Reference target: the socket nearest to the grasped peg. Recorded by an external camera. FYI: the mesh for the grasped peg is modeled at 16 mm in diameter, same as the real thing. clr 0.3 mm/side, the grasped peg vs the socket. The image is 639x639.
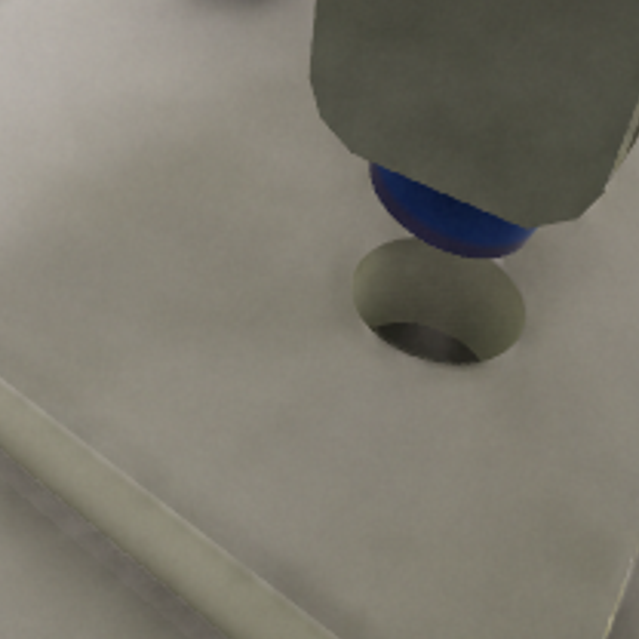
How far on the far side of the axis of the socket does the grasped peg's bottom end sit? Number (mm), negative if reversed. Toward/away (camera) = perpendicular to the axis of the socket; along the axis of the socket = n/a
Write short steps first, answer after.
Bottom at [450, 191], socket at [437, 294]
Gap along the axis ≈ 11.5 mm
Pushed straight in, it lands at [429, 281]
Its miss has a component of 10.2 px further from the camera
Scale that way ≈ 7.01 px/mm
Offset = 10.2 / 7.01 = 1.5 mm
So: 1.5
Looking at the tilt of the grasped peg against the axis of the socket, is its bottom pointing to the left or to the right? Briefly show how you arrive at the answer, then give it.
Bottom at [450, 191]
10 mm back along its center line: [498, 112]
If it were straight, that would be at [472, 99]
The difference has a component of 27.8 px to the right
At about 12.28 px/mm, that's 27.8 / 12.28 = 2.3 mm
Its tail end leans asin(2.3 / 10) = 13° that way, so its bottom points to the left
So: left
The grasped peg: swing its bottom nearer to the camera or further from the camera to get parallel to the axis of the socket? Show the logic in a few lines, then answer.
If it were straight, the grasped peg would be seen about 53° from end-on
It's seen about 50° from end-on
Its tail end leans 53 - 50 = 3° nearer to the camera, so its bottom points further from the camera
So: nearer
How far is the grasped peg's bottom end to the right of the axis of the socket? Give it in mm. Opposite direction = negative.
-1.1
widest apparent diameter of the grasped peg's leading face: 179 px
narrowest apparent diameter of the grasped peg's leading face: 113 px
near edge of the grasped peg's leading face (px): [433, 251]
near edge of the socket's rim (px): [422, 358]
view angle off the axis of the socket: 46°
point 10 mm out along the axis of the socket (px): [457, 216]
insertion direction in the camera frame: [-0.06, 0.80, 0.59]
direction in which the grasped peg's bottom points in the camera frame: [-0.25, 0.69, 0.68]
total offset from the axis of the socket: 1.8 mm
